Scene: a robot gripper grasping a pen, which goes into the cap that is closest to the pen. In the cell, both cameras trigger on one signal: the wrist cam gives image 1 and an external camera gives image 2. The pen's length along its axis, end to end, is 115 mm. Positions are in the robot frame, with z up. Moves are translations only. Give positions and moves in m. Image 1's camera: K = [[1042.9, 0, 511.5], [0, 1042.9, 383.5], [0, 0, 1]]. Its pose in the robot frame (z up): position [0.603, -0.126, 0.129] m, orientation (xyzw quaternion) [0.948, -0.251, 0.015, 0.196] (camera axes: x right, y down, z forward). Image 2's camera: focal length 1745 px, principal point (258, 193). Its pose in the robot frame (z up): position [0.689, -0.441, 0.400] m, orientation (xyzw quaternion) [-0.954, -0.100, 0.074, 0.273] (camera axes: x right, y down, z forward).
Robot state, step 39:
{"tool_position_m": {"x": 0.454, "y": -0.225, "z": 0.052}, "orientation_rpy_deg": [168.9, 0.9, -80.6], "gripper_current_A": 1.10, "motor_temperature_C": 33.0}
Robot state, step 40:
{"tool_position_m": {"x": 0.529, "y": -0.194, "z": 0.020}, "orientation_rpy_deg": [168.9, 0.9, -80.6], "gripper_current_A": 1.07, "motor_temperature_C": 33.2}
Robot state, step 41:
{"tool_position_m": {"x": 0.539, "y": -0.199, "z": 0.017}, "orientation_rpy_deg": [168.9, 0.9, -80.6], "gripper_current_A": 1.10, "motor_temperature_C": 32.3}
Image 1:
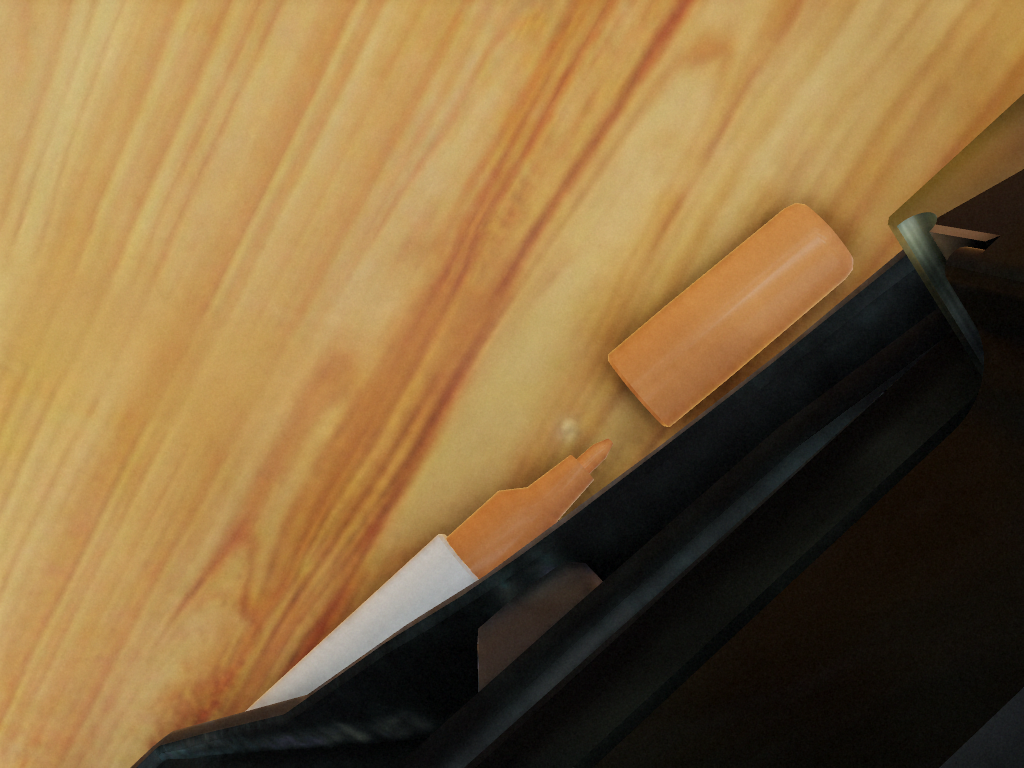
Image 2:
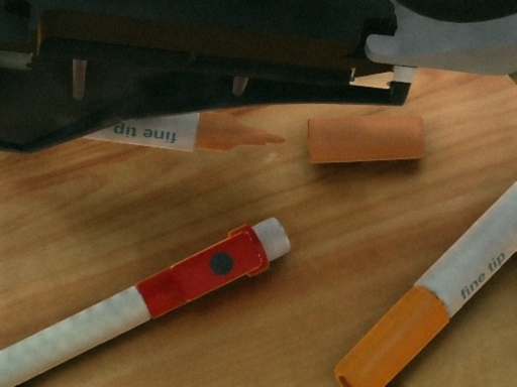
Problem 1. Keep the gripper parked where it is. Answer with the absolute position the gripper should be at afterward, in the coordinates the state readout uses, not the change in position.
{"x": 0.539, "y": -0.199, "z": 0.017}
